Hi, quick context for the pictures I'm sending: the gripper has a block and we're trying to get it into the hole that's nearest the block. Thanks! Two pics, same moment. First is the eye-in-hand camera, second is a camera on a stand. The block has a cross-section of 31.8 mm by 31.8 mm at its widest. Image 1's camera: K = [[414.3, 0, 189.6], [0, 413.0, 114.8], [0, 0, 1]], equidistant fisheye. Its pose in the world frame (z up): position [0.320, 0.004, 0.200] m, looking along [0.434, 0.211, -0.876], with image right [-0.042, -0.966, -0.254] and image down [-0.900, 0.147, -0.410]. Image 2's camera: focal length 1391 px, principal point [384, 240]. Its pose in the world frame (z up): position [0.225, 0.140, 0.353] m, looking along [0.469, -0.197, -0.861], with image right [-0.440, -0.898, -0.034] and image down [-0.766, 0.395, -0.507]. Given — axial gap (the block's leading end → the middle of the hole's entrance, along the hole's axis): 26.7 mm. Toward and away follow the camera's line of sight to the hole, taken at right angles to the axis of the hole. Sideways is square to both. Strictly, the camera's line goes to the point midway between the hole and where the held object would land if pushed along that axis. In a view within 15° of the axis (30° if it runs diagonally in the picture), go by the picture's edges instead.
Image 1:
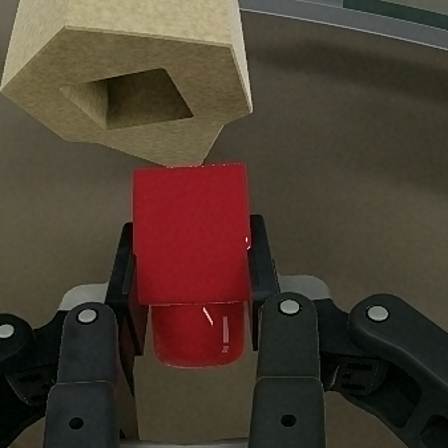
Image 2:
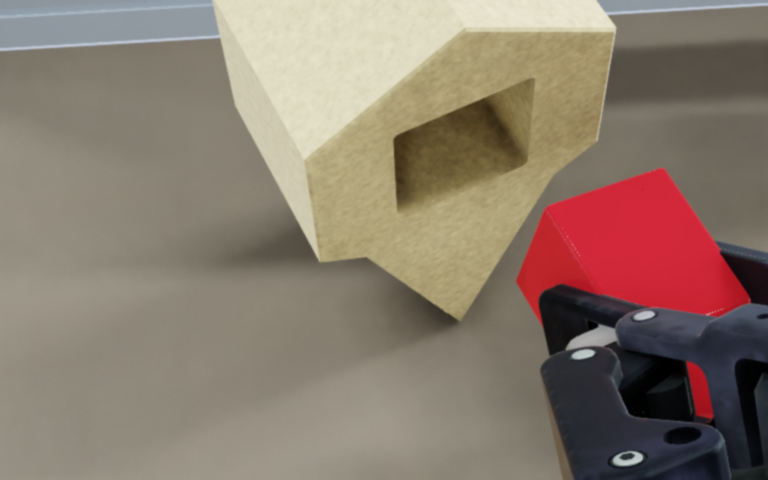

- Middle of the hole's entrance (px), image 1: [130, 103]
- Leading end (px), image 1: [192, 180]
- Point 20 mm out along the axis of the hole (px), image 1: [129, 159]
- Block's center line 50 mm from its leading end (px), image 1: [198, 341]
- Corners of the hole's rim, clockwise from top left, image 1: [57, 88], [164, 67], [194, 117], [105, 130]
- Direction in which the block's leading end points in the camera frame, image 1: [-0.04, -0.91, 0.41]
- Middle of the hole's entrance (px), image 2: [464, 151]
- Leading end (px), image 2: [588, 225]
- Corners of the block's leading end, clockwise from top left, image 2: [544, 205], [665, 165], [626, 243], [514, 283]
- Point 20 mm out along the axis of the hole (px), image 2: [505, 216]
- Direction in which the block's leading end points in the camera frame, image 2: [-0.43, -0.78, 0.45]
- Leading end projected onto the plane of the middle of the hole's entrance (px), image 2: [531, 140]
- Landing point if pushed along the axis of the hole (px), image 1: [189, 105]
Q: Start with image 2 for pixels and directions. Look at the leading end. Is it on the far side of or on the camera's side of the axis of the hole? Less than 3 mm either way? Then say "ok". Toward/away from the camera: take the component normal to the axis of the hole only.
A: Far side
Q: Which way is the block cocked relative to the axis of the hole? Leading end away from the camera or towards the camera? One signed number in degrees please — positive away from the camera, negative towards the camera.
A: -1
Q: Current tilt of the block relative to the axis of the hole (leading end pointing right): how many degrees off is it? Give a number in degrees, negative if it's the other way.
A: 1
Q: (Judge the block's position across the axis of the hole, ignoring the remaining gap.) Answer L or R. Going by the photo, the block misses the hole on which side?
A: R
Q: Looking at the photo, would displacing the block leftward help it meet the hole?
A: Yes
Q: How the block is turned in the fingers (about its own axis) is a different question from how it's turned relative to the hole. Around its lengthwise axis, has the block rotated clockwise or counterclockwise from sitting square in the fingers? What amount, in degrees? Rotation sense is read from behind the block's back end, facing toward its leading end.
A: 0 deg
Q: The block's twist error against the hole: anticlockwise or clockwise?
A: The twist error is clockwise.
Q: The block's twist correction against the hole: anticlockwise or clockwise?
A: The twist correction is anticlockwise.
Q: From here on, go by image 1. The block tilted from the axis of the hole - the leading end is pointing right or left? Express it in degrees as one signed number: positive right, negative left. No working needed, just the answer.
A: 0
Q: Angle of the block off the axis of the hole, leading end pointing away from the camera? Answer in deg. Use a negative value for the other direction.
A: -1
